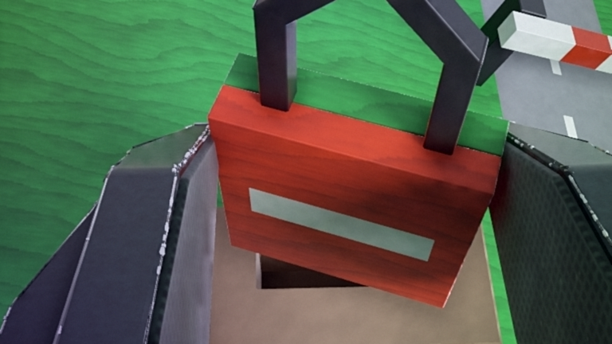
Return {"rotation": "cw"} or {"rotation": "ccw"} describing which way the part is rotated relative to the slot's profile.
{"rotation": "cw"}

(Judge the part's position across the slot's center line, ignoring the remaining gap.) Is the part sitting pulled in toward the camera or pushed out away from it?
Pulled in toward the camera, 8.1 mm.

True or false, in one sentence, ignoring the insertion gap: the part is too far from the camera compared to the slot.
False, it is not too far from the camera.

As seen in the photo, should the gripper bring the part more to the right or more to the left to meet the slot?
It should bring it more to the right.

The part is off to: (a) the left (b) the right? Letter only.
a

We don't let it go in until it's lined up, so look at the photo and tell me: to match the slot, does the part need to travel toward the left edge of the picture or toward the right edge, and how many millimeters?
Toward the right edge, 1.9 mm

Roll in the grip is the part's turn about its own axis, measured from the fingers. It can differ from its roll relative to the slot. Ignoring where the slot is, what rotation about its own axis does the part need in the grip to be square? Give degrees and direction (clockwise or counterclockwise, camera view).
19.4° counterclockwise

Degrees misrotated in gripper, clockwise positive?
+19.4°

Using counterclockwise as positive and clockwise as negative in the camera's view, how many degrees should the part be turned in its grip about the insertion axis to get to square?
+19.4°
